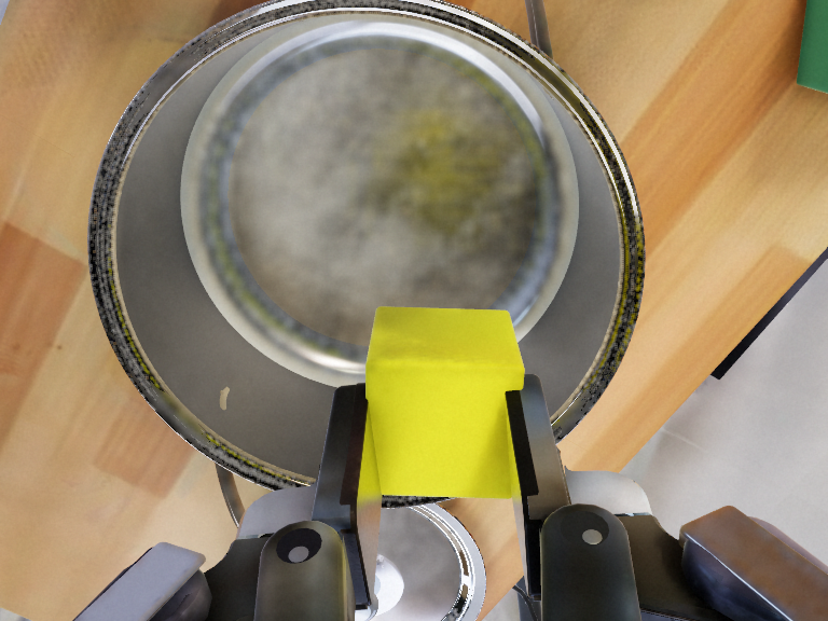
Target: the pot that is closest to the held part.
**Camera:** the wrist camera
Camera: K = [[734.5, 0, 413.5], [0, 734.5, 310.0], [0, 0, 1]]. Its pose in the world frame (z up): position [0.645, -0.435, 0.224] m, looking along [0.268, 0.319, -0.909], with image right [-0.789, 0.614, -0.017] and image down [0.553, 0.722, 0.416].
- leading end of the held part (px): (440,366)
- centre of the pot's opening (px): (367,285)
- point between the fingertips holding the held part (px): (440,423)
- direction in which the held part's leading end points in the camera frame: [0.02, -0.37, 0.93]

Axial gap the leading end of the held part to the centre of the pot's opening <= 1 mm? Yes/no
no
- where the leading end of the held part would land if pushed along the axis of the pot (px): (439,339)

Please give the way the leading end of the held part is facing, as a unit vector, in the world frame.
[0.03, 0.04, -1.00]

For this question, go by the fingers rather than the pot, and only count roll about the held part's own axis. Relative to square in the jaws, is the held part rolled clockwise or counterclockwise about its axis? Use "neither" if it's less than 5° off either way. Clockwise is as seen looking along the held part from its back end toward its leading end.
clockwise

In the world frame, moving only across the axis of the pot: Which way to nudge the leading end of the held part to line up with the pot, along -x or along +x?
+x

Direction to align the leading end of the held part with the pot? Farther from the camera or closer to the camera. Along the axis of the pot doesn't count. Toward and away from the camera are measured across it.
closer

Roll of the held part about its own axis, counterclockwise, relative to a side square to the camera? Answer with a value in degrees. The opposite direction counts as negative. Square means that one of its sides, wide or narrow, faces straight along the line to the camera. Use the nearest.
-4

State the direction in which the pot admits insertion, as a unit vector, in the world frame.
[0.00, 0.00, -1.00]

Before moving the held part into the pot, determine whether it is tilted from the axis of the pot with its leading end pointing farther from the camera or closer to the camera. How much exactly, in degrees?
farther, 3°

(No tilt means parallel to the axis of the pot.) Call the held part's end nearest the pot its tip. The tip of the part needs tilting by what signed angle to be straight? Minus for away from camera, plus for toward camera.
+3°

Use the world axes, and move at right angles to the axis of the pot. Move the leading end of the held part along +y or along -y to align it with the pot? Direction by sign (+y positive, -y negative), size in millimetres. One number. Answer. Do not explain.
-21.6

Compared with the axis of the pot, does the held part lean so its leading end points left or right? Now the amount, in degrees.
0°
